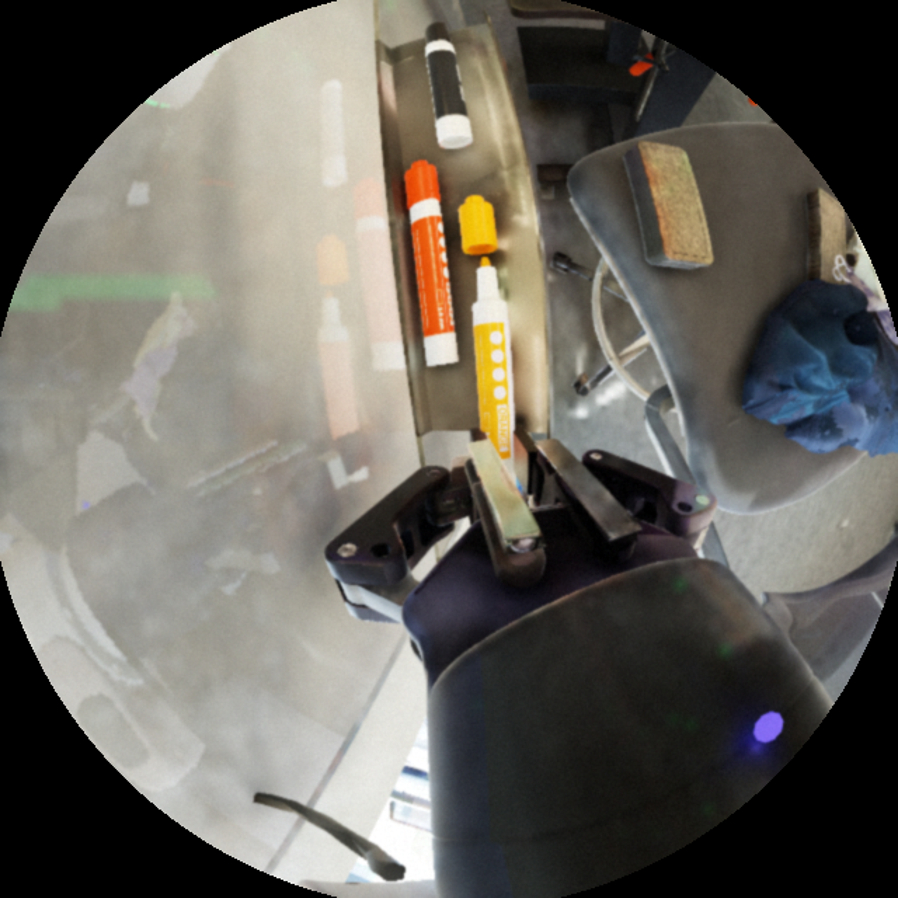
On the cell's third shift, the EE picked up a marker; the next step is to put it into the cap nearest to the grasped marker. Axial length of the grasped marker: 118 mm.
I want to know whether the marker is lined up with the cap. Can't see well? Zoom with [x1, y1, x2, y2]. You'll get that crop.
[400, 200, 550, 350]
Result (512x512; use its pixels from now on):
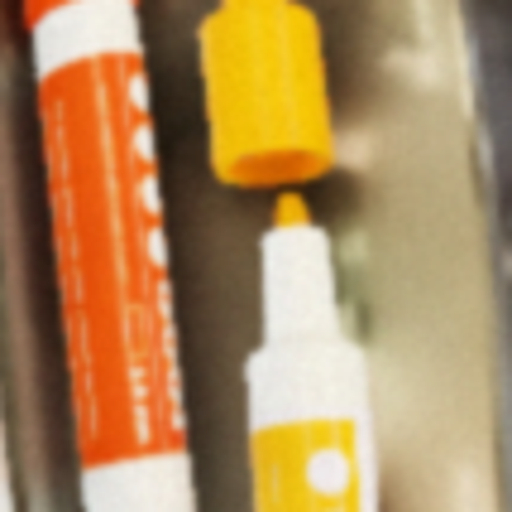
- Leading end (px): (290, 196)
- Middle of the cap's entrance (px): (274, 167)
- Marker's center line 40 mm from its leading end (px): (318, 457)
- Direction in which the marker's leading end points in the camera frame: [-0.09, -0.97, -0.21]
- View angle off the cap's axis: 72°
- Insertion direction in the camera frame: [-0.10, -0.95, -0.29]
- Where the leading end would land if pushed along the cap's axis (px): (285, 160)
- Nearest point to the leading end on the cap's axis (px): (279, 202)
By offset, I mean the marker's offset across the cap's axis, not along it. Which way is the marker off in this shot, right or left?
It's off to the right.
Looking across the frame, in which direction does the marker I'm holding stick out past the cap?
To the right.
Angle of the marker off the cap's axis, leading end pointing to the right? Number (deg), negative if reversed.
0
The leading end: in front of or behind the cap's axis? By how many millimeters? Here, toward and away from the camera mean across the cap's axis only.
Unclear from this view: probably between 6 mm in front and 5 mm behind. I'd look again from closer, or from another side.
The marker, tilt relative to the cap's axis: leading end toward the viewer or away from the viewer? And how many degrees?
Away, 5°
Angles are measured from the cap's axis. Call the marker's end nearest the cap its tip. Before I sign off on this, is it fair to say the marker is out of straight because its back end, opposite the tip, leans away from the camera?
No
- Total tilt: 5°
